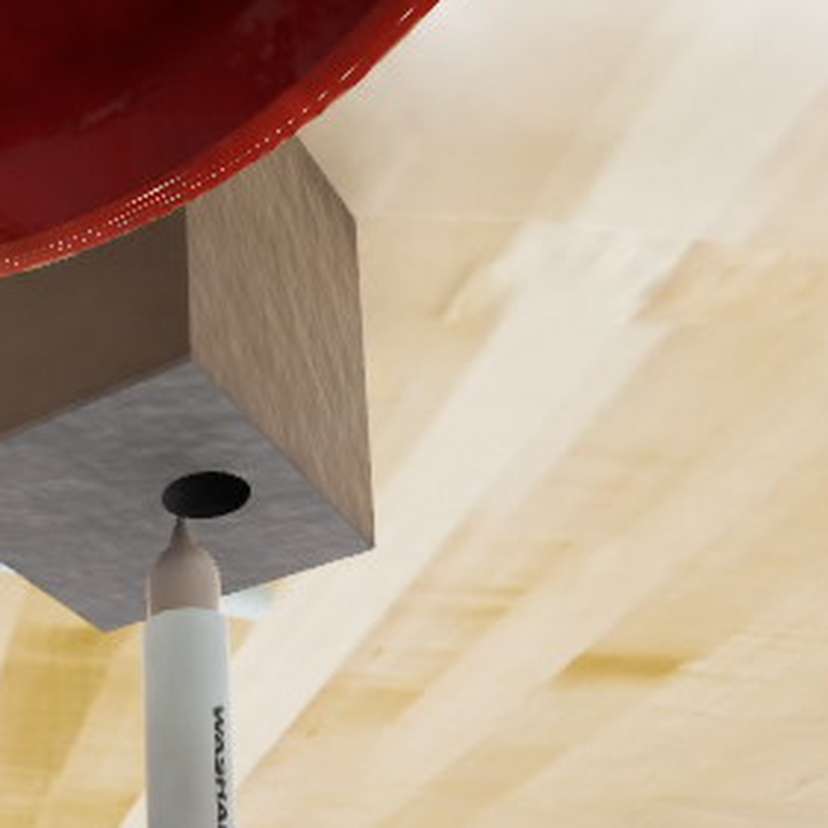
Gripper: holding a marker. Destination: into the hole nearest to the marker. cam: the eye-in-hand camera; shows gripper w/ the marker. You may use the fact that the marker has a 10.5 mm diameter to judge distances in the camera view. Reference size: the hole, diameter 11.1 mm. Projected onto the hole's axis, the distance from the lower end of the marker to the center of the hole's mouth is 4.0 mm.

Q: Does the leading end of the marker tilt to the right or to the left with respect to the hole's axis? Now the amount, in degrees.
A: Left, 0.4°
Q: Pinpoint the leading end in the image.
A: [180, 517]
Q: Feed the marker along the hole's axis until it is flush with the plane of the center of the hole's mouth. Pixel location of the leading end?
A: [179, 489]
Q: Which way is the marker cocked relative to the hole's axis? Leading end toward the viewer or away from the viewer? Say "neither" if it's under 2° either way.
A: neither
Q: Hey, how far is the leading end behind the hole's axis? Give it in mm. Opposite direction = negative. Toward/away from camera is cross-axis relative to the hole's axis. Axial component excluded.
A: -2
